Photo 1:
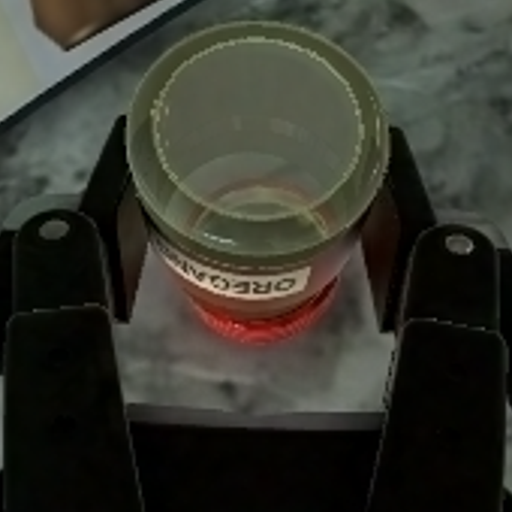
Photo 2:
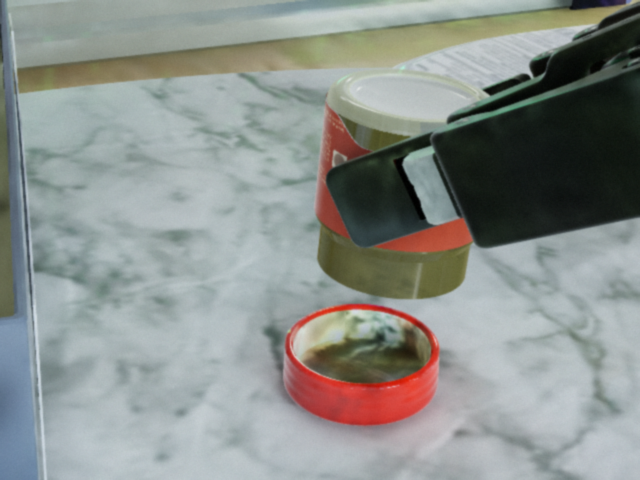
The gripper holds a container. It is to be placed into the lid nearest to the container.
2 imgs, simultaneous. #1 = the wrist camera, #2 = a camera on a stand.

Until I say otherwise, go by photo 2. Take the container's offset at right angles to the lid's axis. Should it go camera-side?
No.

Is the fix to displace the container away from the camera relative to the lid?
Yes

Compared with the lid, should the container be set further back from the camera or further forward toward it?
Further back

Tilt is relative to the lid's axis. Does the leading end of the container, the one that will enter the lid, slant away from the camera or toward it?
toward

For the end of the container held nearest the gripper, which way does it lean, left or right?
right

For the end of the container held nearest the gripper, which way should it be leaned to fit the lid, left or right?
left

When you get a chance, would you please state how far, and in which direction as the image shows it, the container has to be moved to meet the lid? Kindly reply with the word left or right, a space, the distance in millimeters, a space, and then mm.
left 7 mm

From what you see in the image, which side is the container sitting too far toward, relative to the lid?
The right
